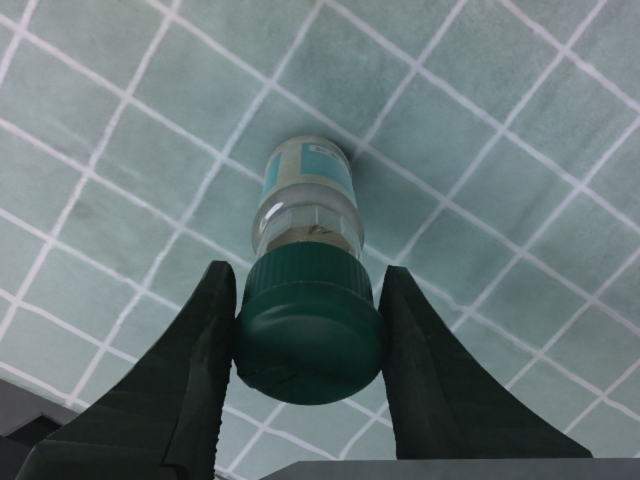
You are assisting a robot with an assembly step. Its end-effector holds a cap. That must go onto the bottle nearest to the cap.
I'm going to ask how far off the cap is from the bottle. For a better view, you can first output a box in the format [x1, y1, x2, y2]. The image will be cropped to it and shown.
[180, 190, 420, 430]
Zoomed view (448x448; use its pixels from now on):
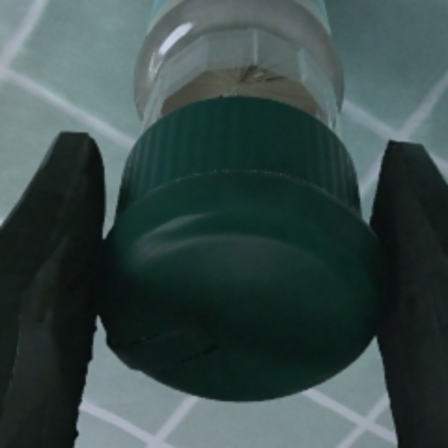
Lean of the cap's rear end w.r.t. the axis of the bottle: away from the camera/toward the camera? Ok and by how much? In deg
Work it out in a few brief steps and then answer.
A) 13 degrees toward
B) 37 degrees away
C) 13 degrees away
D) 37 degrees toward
If it were straight, the cap would be seen about 28° from end-on
It's seen about 41° from end-on
Its rear end leans 41 - 28 = 13° away from the camera, so its leading end points toward the camera
So: C
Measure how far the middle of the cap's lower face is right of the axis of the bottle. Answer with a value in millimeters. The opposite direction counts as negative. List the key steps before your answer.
Leading end at (239, 189), bottle at (241, 152)
Gap along the axis ≈ 11.8 mm
Pushed straight on, it lands at (239, 152)
Its miss has a component of 1.5 px left
Scale that way ≈ 6.58 px/mm
Offset = 1.5 / 6.58 = 0.2 mm
So: -0.2
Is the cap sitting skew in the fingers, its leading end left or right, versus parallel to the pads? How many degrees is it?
right, 1 degree
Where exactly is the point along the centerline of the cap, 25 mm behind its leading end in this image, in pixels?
(236, 324)
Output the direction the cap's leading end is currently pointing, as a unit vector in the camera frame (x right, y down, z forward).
[0.00, -0.58, 0.81]
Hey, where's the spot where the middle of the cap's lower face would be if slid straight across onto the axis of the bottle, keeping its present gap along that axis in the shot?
(241, 189)
